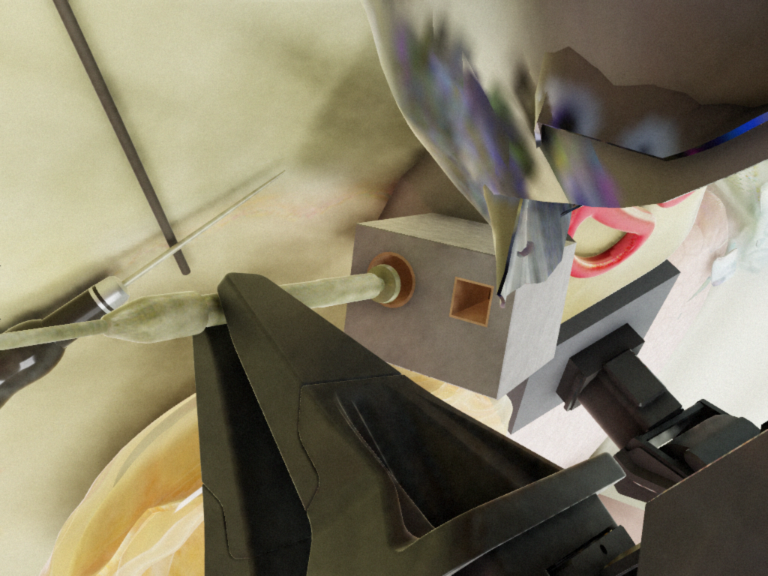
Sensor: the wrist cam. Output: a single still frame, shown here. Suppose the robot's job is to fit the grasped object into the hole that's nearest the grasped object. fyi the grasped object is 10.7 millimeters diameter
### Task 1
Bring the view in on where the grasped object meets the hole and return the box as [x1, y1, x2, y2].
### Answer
[310, 220, 510, 420]
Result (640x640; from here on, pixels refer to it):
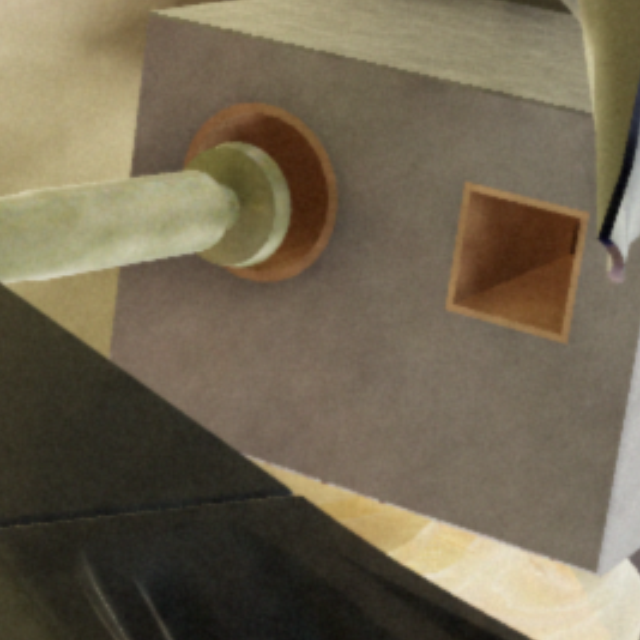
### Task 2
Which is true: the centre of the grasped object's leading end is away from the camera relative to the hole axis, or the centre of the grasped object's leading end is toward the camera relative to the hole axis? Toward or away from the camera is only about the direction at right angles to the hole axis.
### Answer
toward
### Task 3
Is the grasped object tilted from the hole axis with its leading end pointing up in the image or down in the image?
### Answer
down
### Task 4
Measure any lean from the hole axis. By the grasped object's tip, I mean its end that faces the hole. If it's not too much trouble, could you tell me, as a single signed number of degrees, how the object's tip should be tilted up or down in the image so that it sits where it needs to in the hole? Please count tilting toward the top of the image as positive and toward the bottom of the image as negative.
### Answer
+4.0°
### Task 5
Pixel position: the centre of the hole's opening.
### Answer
[258, 192]
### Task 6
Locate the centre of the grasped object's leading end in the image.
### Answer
[248, 202]
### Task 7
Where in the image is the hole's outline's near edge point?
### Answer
[325, 173]
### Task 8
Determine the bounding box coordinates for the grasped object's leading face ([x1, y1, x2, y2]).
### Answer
[198, 143, 299, 261]
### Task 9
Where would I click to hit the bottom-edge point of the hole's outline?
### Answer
[280, 270]
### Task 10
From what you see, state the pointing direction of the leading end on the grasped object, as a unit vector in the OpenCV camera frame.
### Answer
[0.53, -0.09, 0.84]
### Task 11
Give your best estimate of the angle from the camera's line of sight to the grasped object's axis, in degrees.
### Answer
32.2°
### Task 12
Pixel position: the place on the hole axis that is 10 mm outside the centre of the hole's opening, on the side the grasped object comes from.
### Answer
[197, 209]
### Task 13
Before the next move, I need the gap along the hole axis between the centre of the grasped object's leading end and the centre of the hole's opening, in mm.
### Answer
5.3 mm
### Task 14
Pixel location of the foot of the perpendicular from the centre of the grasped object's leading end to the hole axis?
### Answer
[227, 201]
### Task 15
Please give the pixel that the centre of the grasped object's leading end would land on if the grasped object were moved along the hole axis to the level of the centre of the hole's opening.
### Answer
[279, 193]
